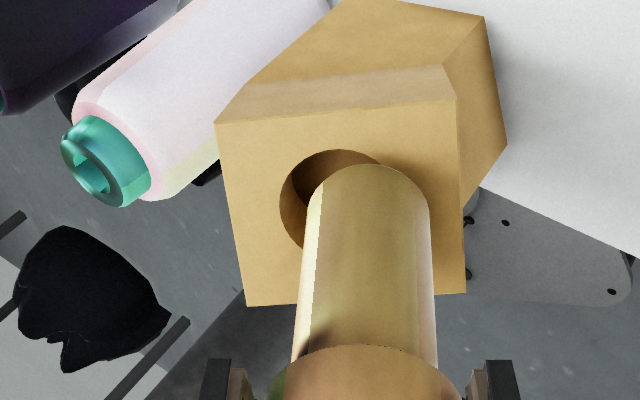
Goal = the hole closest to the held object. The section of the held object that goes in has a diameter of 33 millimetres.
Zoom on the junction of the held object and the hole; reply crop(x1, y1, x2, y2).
crop(200, 50, 550, 400)
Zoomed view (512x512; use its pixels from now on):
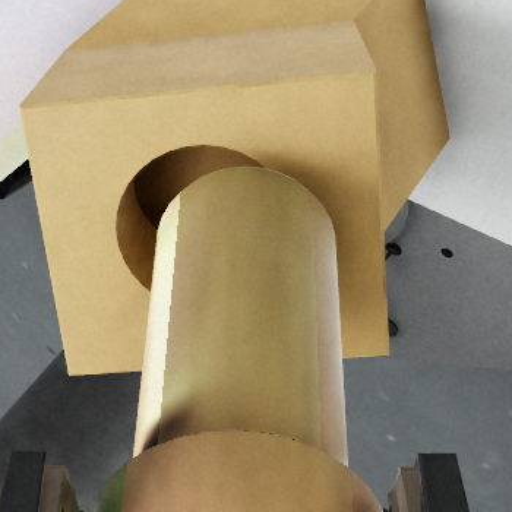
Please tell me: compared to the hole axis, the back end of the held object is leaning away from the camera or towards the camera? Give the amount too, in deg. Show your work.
If it were straight, the held object would be seen about 23° from end-on
It's seen about 33° from end-on
Its back end leans 33 - 23 = 10° away from the camera, so its leading end points towards the camera
Answer: away, 10 degrees
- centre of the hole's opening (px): [204, 230]
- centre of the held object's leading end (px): [245, 238]
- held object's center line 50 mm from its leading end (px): [241, 426]
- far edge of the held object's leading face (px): [239, 307]
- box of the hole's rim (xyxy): [115, 145, 294, 309]
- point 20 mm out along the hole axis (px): [199, 275]
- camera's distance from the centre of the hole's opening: 18.9 cm
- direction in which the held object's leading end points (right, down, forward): [0.07, -0.53, 0.85]
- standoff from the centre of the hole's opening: 3.3 mm
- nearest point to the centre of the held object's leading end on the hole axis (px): [203, 237]
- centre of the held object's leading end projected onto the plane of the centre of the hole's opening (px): [245, 231]
